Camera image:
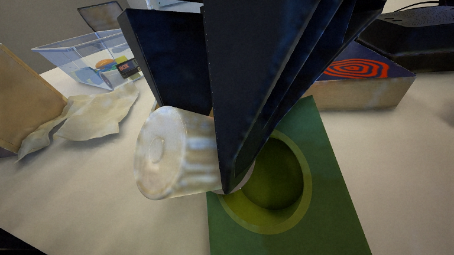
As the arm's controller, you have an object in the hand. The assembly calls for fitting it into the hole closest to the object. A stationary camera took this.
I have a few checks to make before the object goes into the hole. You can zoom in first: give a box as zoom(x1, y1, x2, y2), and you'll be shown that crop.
zoom(120, 15, 360, 255)
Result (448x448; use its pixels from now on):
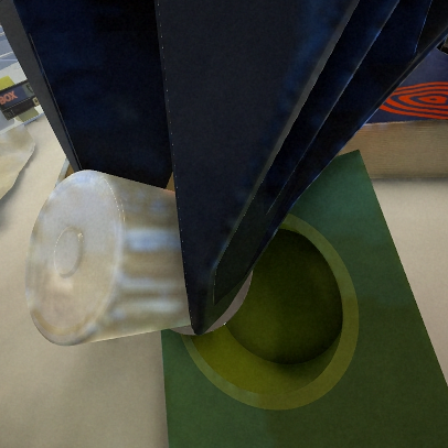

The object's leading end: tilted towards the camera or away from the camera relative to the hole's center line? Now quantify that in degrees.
Towards, 1°

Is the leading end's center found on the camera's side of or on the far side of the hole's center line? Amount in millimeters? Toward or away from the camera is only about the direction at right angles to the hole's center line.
Far side, 21.1 mm

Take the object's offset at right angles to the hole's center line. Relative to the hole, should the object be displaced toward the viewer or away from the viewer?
Toward the viewer

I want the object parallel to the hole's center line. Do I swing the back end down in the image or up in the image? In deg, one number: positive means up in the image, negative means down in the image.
0
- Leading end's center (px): [186, 257]
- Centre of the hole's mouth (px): [248, 297]
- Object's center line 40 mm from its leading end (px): [85, 251]
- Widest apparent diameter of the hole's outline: 182 px
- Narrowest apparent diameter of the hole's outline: 156 px
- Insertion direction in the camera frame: [0.52, 0.20, 0.83]
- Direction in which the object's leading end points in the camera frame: [0.54, 0.19, 0.82]
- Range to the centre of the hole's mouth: 8.3 cm
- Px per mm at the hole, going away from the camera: 3.0
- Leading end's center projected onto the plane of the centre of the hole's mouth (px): [190, 258]
